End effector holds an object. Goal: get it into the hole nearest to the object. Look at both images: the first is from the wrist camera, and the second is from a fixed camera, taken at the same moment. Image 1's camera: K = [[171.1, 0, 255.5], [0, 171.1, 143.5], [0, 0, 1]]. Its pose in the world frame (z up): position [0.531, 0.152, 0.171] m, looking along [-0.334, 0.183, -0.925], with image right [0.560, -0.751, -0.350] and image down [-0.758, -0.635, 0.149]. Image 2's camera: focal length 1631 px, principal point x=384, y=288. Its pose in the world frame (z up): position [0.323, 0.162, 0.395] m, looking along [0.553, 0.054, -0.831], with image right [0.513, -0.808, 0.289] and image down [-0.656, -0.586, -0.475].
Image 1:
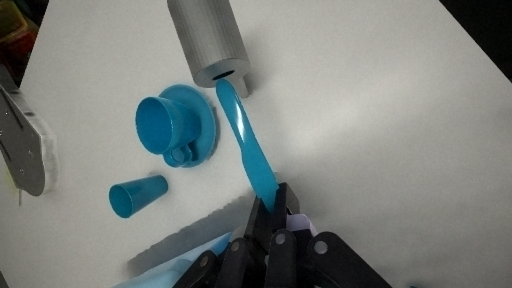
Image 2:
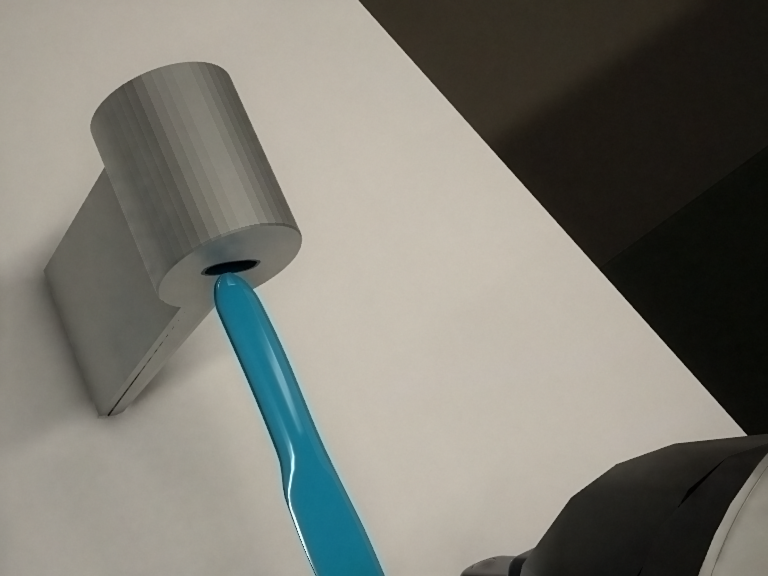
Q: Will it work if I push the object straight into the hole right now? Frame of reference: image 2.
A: Not yet. Swing the object's back end 7 degrees closer to the camera, pivoting on its leading end. Shift the object 0.0019 m right and 0.0022 m farther from the camera. Then push it straight in.
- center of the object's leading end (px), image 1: x=219, y=79
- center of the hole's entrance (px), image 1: x=223, y=75
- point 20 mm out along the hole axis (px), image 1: x=233, y=106
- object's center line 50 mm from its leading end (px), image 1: x=252, y=152
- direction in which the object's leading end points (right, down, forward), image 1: [-0.40, -0.91, -0.11]
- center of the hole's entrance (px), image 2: x=231, y=267
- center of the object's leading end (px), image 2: x=225, y=274
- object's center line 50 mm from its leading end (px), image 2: x=310, y=472
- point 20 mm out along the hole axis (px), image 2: x=263, y=341
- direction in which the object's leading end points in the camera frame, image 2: [-0.40, -0.88, 0.23]
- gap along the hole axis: 0.0020 m
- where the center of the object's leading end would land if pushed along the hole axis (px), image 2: x=221, y=267
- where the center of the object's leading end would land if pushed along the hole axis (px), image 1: x=218, y=76
